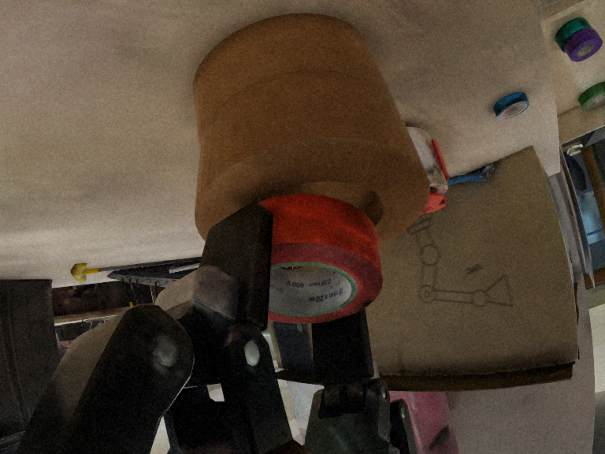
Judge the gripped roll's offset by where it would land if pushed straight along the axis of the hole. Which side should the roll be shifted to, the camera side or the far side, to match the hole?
The far side, 3.0 mm.
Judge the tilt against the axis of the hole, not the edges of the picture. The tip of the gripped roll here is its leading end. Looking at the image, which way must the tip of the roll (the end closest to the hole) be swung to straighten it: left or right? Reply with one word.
left
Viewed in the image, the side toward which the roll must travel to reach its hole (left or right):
Right
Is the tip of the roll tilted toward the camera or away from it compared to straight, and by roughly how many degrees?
Away from the camera, 13.9°
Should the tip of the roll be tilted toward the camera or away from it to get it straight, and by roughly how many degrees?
Toward the camera, 13.9°
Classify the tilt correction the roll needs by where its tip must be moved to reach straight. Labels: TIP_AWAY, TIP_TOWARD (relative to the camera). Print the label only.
TIP_TOWARD
